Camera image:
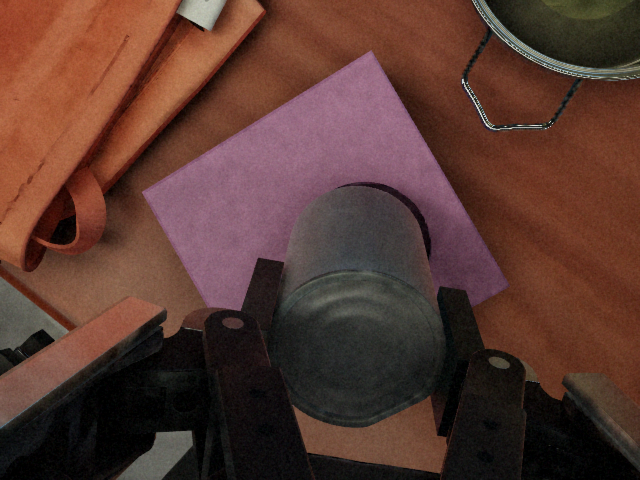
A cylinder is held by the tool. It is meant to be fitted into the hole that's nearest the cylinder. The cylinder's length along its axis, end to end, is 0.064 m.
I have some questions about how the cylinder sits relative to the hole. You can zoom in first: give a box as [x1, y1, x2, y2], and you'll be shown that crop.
[240, 150, 530, 440]
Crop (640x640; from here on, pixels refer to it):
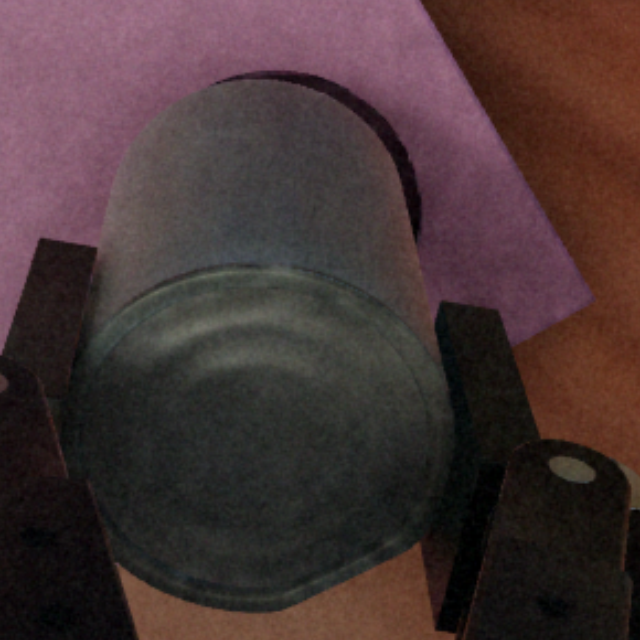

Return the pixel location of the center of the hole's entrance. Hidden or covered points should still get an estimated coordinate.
(274, 217)

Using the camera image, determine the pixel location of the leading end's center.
(256, 218)

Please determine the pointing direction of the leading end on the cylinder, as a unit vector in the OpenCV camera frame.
[0.05, -0.38, 0.92]

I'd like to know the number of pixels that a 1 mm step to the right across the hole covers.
6.7

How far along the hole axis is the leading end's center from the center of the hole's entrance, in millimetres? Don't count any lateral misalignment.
Hard to tell when looking along the axis: roughly 1 to 26 mm. A look from the side would help.

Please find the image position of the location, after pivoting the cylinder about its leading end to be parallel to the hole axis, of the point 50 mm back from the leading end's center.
(223, 240)

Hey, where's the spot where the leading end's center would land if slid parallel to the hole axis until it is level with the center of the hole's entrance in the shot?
(260, 216)

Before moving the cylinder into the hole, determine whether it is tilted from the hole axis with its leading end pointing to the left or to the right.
left

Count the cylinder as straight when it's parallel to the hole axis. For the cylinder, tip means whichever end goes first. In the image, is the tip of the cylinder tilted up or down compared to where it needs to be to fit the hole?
up

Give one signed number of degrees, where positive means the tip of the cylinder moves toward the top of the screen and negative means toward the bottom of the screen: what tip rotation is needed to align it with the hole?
-20

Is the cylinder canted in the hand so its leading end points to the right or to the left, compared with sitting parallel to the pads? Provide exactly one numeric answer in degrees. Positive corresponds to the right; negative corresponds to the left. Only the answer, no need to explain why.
0
